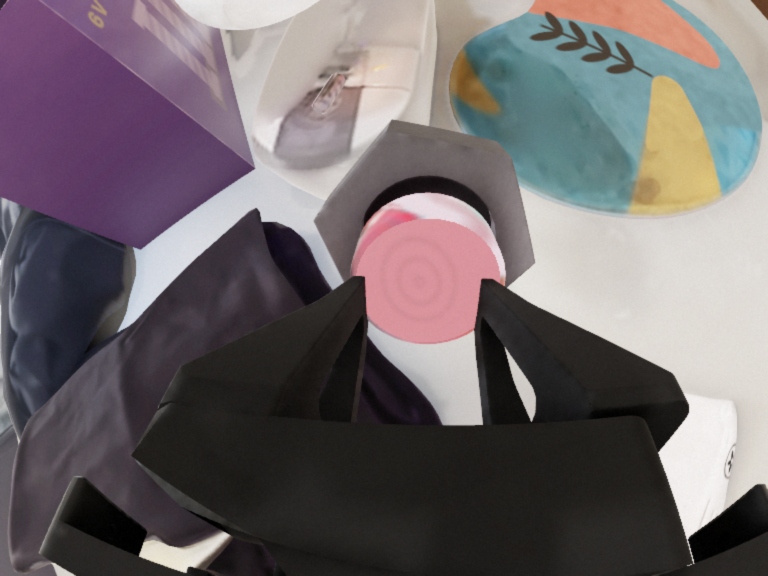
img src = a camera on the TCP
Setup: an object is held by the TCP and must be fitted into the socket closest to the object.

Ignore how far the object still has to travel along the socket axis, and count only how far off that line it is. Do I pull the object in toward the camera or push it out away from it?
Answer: Pull it in toward the camera, 2 mm.
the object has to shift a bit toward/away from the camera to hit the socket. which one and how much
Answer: toward, 2 mm
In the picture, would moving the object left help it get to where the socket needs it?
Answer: No
